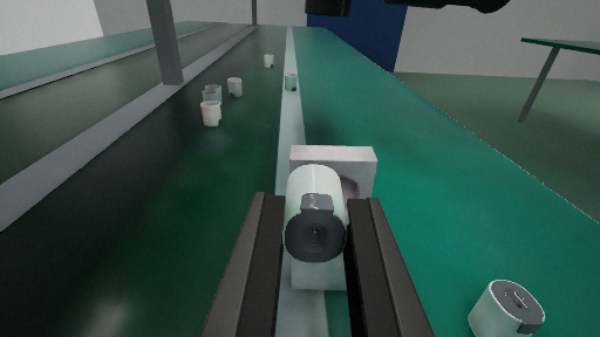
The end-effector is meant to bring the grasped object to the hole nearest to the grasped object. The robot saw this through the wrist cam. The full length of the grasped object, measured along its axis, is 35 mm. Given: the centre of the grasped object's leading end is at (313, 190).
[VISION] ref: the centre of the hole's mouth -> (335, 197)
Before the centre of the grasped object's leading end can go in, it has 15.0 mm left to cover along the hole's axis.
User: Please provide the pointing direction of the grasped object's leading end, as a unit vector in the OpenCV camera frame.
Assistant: [0.03, -0.48, 0.88]

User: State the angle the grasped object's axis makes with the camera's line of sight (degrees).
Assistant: 33.1°

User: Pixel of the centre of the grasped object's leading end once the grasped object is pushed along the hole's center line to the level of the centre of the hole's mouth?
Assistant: (313, 174)

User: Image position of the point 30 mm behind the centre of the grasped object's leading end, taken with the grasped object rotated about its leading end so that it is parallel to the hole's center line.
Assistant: (314, 232)

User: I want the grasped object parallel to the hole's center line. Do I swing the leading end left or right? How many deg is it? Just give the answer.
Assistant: right, 0.4°

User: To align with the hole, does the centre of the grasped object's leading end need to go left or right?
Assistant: right

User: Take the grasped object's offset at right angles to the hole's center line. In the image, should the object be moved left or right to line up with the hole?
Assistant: Right

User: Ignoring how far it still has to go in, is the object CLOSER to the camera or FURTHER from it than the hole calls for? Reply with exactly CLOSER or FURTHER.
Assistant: CLOSER

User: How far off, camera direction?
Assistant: 17.0 mm too close to the camera.

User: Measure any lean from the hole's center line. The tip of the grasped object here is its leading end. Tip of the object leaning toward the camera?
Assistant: No

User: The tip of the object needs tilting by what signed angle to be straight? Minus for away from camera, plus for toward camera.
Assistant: +2.5°
